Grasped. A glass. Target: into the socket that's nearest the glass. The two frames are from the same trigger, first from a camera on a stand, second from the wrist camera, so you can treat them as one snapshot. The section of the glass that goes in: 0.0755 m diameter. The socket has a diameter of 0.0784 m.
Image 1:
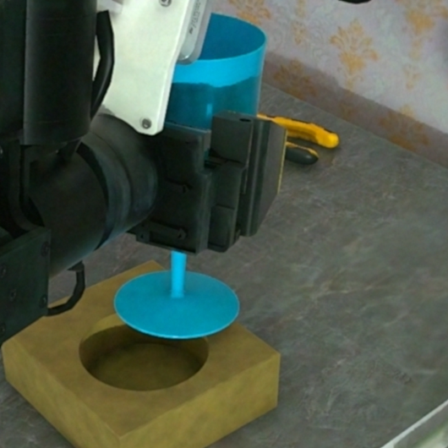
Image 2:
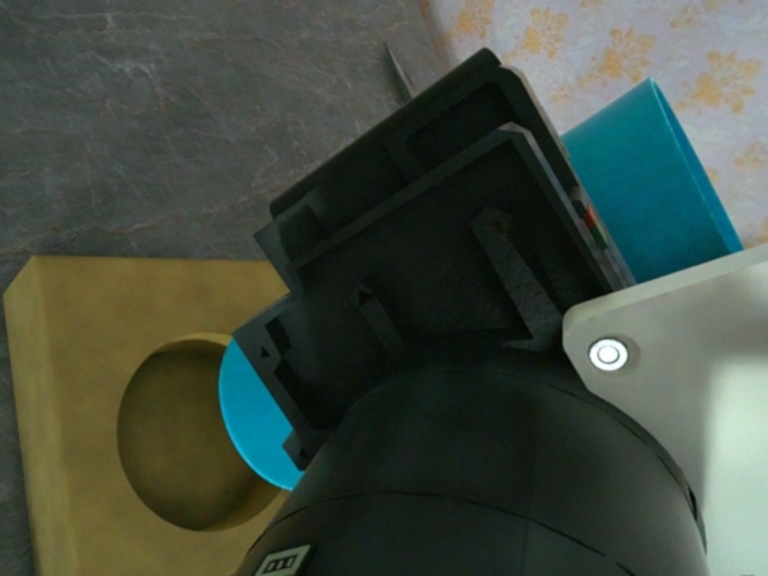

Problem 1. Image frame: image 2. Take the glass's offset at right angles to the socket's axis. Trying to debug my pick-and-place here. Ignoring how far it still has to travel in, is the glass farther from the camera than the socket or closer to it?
Farther
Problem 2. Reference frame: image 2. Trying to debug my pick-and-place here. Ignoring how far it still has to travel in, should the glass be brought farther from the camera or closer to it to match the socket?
Closer
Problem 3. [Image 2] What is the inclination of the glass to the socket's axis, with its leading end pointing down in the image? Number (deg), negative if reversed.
2
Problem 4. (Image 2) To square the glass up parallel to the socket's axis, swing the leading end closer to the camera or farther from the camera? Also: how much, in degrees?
farther, 5°
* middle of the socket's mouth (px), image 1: x=144, y=347
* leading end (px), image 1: x=176, y=304
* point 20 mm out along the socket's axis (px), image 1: x=143, y=321
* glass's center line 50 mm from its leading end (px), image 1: x=180, y=230
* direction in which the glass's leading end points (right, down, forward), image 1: [-0.06, 0.84, 0.54]
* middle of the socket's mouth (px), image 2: x=218, y=425
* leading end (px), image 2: x=296, y=396
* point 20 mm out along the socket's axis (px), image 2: x=244, y=416
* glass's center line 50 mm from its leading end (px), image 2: x=384, y=361
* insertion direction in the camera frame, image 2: [-0.70, 0.34, 0.63]
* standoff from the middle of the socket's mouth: 18.2 mm
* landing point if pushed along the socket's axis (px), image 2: x=272, y=405
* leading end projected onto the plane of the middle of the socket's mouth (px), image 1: x=177, y=327
